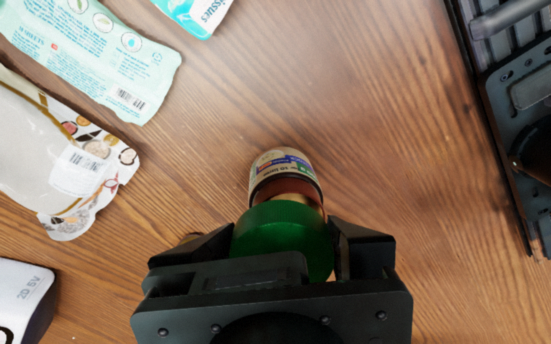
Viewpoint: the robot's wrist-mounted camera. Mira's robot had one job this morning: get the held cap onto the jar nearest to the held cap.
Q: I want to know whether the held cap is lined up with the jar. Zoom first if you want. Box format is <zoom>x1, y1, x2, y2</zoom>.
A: <zoom>170, 140, 360, 330</zoom>
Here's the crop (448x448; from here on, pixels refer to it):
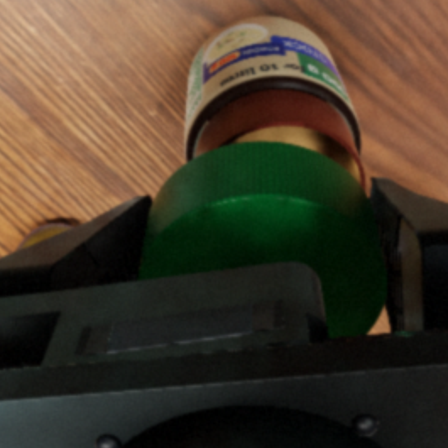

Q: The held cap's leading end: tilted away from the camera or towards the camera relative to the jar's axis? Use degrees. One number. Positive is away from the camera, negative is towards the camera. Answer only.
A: 1

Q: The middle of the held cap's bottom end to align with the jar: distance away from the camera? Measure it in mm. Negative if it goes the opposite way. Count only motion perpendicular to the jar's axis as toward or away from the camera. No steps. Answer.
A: 9.8

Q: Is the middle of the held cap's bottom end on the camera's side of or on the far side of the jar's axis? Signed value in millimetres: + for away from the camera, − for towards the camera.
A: -9.8

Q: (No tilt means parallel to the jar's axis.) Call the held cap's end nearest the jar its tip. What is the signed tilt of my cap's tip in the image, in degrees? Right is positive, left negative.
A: 4°
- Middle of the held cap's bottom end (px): [261, 235]
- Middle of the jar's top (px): [281, 193]
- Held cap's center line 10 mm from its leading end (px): [261, 259]
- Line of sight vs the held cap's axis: 42°
